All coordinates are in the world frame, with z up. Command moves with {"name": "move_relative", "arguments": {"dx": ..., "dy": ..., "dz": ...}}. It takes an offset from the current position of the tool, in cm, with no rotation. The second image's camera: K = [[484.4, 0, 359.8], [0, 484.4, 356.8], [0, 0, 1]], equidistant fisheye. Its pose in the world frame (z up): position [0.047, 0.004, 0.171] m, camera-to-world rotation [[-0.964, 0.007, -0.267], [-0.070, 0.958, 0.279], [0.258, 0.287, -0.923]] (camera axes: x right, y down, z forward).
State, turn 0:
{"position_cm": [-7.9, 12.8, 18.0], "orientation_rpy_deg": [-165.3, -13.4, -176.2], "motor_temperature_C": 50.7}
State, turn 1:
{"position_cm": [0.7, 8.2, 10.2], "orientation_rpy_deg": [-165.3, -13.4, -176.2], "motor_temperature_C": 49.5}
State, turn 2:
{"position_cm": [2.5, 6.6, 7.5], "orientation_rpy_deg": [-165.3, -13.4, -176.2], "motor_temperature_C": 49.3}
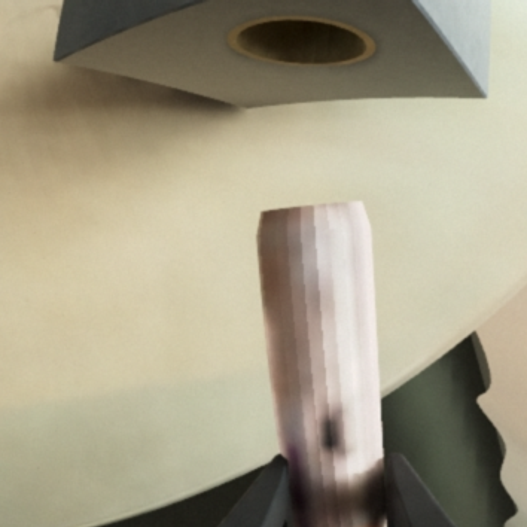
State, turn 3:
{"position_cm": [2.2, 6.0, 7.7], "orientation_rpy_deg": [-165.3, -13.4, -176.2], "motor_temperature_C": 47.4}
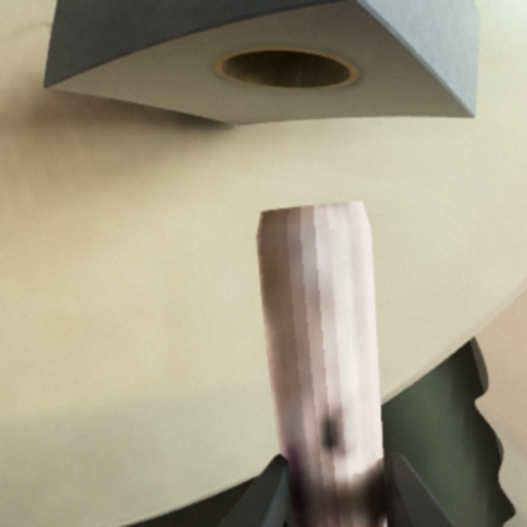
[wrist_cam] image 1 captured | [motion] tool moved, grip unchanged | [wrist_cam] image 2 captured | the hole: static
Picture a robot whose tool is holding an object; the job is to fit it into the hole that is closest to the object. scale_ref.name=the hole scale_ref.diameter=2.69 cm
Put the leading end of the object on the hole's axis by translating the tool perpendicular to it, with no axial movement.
{"name": "move_relative", "arguments": {"dx": 0.7, "dy": 0.0, "dz": -0.3}}
